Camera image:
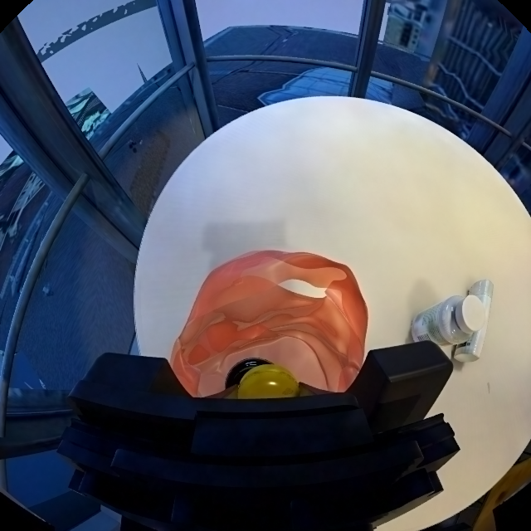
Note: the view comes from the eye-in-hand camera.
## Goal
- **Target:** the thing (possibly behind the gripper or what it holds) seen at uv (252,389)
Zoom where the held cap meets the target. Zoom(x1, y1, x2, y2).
zoom(200, 330, 340, 470)
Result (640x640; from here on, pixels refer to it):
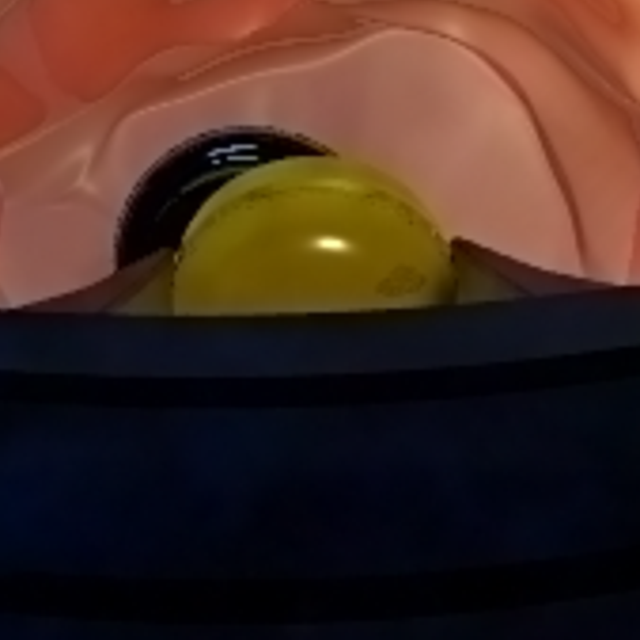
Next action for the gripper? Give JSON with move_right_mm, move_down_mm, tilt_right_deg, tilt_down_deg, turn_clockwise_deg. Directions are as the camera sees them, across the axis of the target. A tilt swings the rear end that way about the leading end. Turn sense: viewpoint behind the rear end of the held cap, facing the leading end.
{"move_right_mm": -11.5, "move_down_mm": 0.1, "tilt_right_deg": -1, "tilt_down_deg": -20, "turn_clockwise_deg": 0}
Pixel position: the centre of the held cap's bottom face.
[314, 281]
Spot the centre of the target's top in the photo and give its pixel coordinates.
[240, 273]
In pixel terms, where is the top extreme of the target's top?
[241, 175]
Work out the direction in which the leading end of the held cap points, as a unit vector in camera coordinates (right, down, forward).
[0.00, 0.07, 1.00]
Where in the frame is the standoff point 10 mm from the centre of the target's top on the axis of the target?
[236, 279]
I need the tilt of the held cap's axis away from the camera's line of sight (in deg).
25.7°
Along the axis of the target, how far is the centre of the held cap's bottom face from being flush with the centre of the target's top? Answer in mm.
Unclear when looking along the axis: probably 1 to 20 mm. A side view would help.
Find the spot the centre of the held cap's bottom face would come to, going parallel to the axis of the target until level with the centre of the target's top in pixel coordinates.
[314, 273]
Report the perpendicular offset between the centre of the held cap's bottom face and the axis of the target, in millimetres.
11.5 mm
